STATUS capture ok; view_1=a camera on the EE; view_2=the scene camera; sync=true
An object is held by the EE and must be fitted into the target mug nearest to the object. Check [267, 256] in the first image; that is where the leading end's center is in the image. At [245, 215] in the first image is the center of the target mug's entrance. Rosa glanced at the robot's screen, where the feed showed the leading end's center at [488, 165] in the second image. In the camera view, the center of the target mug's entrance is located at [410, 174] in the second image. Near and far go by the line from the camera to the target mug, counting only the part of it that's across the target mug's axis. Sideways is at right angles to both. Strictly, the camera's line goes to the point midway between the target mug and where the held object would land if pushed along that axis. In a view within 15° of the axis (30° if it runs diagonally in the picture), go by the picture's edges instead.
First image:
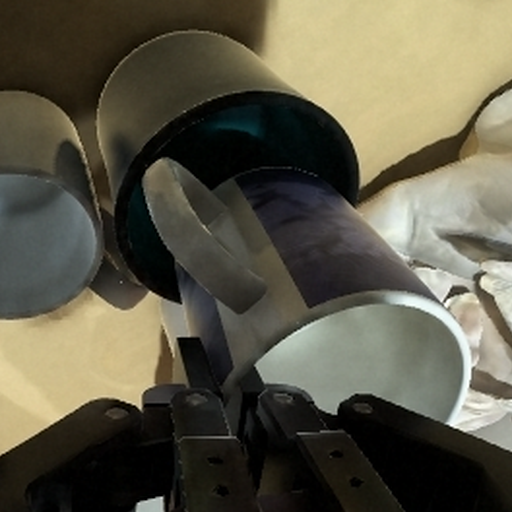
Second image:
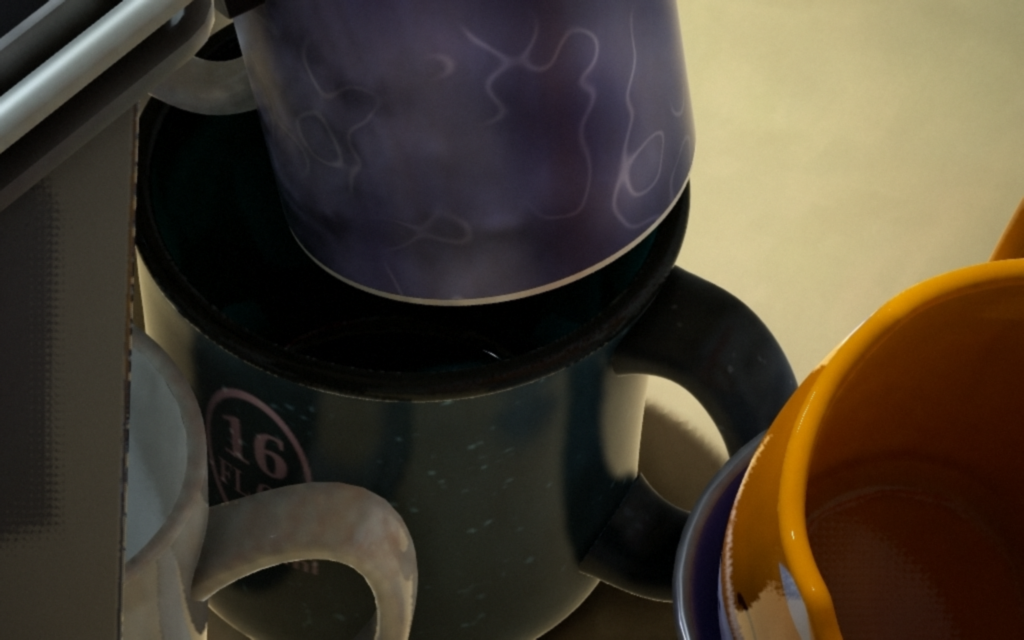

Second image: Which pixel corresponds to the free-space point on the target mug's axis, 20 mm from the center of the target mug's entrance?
[413, 96]

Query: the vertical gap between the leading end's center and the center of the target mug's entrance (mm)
10.2 mm

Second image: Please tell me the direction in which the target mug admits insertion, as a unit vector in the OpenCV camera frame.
[-0.05, 0.66, 0.75]

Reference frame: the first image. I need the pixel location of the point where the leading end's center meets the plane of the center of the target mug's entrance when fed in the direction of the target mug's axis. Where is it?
[259, 240]

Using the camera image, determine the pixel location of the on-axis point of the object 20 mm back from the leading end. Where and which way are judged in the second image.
[470, 79]

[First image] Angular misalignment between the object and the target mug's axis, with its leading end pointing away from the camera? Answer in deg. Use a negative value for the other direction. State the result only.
13

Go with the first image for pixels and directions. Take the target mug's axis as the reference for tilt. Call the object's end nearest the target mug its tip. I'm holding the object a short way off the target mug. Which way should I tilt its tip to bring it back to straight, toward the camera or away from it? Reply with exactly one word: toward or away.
toward

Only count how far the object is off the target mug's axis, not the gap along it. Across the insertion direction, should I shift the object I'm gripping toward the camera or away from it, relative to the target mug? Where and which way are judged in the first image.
I should shift it toward the camera.

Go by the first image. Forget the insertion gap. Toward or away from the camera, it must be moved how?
Toward the camera

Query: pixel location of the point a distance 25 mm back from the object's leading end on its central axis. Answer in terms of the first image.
[285, 288]

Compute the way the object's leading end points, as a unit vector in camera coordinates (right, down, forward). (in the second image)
[0.15, 0.73, 0.66]

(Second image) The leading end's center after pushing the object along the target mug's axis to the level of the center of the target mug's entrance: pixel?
[486, 204]
